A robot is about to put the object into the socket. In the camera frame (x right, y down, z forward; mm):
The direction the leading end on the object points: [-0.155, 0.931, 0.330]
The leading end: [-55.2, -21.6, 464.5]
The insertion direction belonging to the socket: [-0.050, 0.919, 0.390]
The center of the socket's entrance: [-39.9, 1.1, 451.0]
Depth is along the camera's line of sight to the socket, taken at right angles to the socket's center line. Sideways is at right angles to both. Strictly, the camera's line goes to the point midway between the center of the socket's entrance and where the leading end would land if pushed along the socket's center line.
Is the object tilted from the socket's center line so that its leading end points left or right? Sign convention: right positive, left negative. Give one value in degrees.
-6
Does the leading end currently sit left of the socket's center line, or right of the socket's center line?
Left
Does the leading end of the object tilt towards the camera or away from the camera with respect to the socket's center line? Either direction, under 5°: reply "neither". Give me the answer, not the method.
neither
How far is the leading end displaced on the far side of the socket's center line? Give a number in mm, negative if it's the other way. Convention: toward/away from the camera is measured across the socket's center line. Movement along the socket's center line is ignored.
23
